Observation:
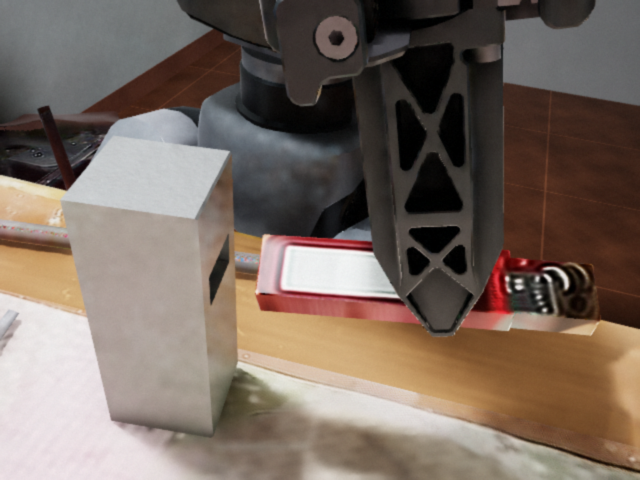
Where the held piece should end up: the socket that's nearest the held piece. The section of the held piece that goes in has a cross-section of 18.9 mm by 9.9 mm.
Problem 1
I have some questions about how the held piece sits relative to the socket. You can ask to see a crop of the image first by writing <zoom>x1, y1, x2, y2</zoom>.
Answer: <zoom>140, 160, 390, 410</zoom>
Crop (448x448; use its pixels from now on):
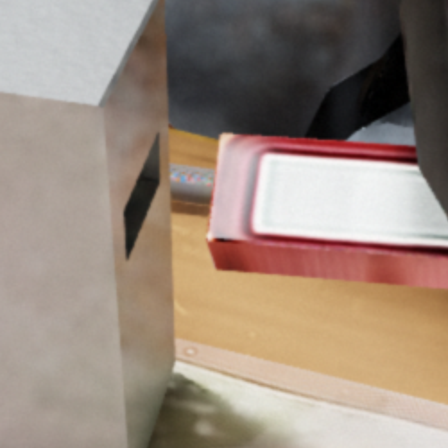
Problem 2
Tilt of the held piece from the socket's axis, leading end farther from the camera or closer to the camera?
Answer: farther
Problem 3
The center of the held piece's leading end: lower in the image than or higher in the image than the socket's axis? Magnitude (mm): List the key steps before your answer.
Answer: Leading end at [212, 200], socket at [143, 195]
Gap along the axis ≈ 10.8 mm
Pushed straight in, it lands at [144, 190]
Its miss has a component of 4.8 px up in the image
Scale that way ≈ 6.52 px/mm
Offset = 4.8 / 6.52 = 0.7 mm
So: higher, 0.7 mm
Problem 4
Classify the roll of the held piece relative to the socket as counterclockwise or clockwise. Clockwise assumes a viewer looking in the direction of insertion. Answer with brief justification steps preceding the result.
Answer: Across its leading end, its midline runs from [201, 255] to [223, 149]
Matched to the socket, that would run from [198, 242] to [225, 162]
So it's rolled about 19° counterclockwise
So: counterclockwise
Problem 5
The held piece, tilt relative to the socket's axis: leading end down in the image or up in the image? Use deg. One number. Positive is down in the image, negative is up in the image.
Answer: +5
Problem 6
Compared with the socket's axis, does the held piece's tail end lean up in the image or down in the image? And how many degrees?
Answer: up, 5°
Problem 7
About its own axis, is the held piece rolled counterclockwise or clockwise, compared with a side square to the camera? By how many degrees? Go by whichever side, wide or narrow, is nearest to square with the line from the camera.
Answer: clockwise, 30°
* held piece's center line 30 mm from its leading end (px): [408, 213]
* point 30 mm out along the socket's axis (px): [335, 223]
